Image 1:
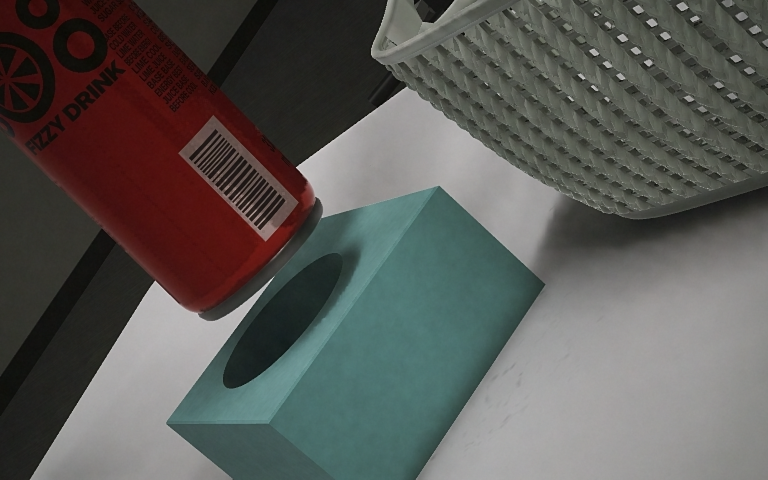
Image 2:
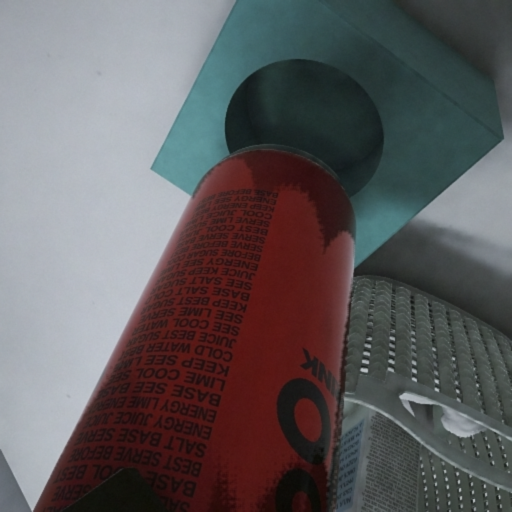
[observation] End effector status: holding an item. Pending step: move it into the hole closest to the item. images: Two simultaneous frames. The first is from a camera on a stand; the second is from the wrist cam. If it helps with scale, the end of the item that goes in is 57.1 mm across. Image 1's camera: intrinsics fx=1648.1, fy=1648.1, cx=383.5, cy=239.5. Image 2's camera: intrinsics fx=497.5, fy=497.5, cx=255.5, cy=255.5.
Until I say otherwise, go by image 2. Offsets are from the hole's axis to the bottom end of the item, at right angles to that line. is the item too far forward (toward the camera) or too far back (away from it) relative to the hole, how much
too far back, 17.3 mm
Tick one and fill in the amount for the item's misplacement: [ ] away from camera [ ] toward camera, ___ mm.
Away from camera, 17.3 mm
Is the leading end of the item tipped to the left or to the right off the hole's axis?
Left
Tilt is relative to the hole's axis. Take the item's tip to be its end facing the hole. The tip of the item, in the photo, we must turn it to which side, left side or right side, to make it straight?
right
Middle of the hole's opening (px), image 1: x=282, y=319
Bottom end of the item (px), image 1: x=265, y=263
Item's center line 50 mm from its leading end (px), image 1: x=155, y=152
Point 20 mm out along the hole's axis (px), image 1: x=237, y=281
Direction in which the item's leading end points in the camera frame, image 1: [0.68, 0.70, 0.22]
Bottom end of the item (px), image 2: x=275, y=209
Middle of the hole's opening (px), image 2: x=301, y=140
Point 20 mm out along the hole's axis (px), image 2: x=288, y=169
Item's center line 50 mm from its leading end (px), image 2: x=246, y=314
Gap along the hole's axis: 20.3 mm
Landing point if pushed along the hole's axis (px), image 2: x=288, y=179
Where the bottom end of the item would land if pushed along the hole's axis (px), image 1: x=311, y=303
